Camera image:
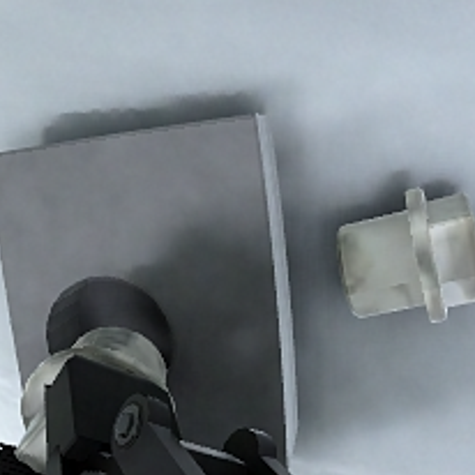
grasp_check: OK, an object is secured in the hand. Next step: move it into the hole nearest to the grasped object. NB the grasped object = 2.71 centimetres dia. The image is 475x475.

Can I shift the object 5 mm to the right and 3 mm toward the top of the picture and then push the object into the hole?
No. That move goes the wrong way. Tilt the object's tail end 7.9° to the left and 9.6° toward the top of the picture, pivoting on its leading end. Move the object 5 mm to the left and 3 mm toward the top of the picture. Then slide it straight in.
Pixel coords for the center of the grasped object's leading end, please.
(117, 368)
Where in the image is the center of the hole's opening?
(107, 342)
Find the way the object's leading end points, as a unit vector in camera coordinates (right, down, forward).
[0.24, -0.30, 0.92]
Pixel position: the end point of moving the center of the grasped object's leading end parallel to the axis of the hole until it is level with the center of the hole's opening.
(129, 356)
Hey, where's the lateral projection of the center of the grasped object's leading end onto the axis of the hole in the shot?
(94, 353)
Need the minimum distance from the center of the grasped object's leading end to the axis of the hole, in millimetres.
6
